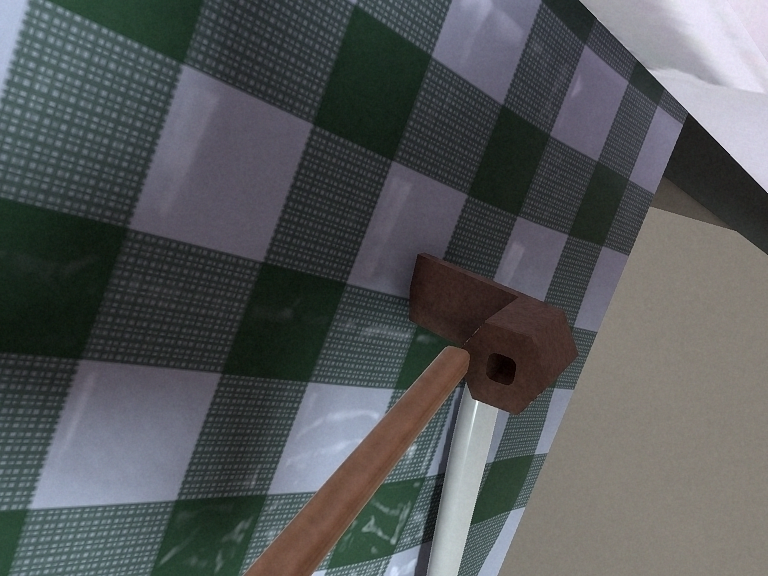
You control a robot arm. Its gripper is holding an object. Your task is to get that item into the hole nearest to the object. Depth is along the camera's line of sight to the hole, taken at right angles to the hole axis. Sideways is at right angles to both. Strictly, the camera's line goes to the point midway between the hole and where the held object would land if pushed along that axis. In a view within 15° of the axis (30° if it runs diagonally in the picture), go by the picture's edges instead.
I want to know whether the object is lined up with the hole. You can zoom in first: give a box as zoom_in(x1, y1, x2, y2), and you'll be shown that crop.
zoom_in(370, 240, 580, 450)
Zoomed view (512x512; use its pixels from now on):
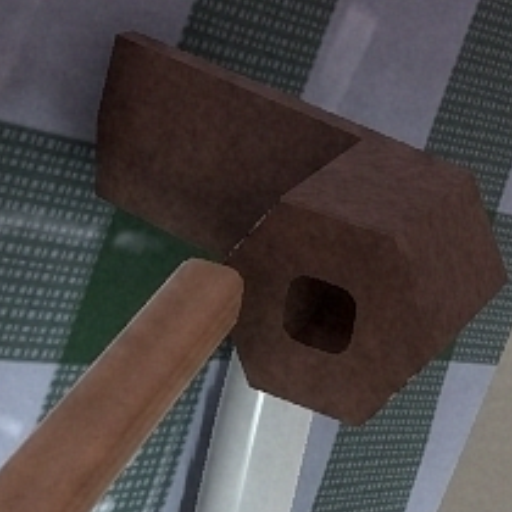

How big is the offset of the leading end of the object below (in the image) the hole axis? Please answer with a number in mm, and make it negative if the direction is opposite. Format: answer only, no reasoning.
-7.7

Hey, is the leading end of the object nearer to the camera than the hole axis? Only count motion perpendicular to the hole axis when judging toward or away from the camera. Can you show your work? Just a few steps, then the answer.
Leading end at (212, 288), hole at (319, 314)
Gap along the axis ≈ 5.6 mm
Pushed straight in, it lands at (239, 268)
Its miss has a component of 32.4 px further from the camera
Scale that way ≈ 9.33 px/mm
Offset = 32.4 / 9.33 = 3.5 mm
So: no

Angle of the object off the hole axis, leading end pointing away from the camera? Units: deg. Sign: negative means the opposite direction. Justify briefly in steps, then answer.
Leading end at (212, 288)
30 mm back along its center line: (89, 438)
If it were straight, that would be at (38, 418)
The difference has a component of 25.7 px nearer to the camera
At about 10.19 px/mm, that's 25.7 / 10.19 = 2.5 mm
Its tail end leans asin(2.5 / 30) = 5° that way, so its leading end points further from the camera
So: 5

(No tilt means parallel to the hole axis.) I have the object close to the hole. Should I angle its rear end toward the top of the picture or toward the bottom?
Top

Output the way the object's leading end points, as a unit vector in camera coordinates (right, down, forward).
[0.39, -0.30, 0.87]
